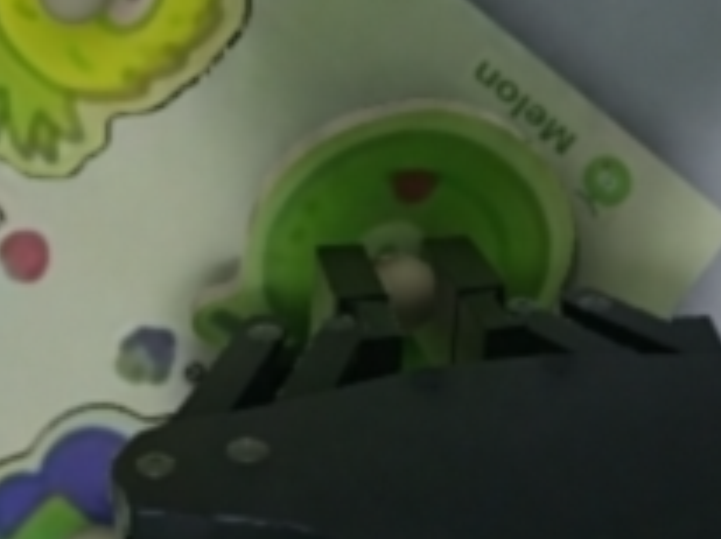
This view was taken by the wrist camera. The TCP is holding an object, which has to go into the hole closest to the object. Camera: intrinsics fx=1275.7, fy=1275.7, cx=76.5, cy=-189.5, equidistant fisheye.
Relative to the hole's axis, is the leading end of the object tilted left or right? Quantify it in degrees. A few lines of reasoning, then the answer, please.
Leading end at (380, 277)
10 mm back along its center line: (394, 313)
If it were straight, that would be at (383, 280)
The difference has a component of 10.5 px right
At about 6.63 px/mm, that's 10.5 / 6.63 = 1.6 mm
Its rear end leans asin(1.6 / 10) = 9° that way, so its leading end points left
Answer: left, 9 deg
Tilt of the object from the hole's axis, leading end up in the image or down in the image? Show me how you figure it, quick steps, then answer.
Leading end at (380, 277)
10 mm back along its center line: (394, 313)
If it were straight, that would be at (383, 280)
The difference has a component of 34.1 px down in the image
At about 6.52 px/mm, that's 34.1 / 6.52 = 5.2 mm
Its rear end leans asin(5.2 / 10) = 31° that way, so its leading end points up in the image
Answer: up
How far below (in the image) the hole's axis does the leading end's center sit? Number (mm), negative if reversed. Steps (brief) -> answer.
Leading end at (380, 277), hole at (401, 281)
Gap along the axis ≈ 17.3 mm
Pushed straight in, it lands at (376, 272)
Its miss has a component of 10.5 px up in the image
Scale that way ≈ 5.75 px/mm
Offset = 10.5 / 5.75 = 1.8 mm
Answer: -1.8
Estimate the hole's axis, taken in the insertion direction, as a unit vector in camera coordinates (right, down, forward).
[0.19, 0.31, 0.93]
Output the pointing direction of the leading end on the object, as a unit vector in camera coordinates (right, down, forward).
[0.01, -0.23, 0.97]
